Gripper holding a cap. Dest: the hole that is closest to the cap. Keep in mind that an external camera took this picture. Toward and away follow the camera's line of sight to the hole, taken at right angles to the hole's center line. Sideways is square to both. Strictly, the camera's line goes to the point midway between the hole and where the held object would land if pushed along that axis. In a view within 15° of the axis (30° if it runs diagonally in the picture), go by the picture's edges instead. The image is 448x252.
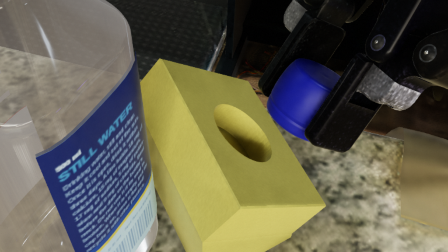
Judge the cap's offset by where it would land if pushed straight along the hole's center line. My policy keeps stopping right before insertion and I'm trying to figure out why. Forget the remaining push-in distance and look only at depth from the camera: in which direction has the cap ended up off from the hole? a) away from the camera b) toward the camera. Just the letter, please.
b
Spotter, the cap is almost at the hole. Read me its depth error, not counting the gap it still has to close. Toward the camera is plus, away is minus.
+11 mm
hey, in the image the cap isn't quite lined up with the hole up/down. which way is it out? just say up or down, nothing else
down
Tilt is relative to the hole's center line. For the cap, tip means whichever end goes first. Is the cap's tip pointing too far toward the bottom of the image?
Yes
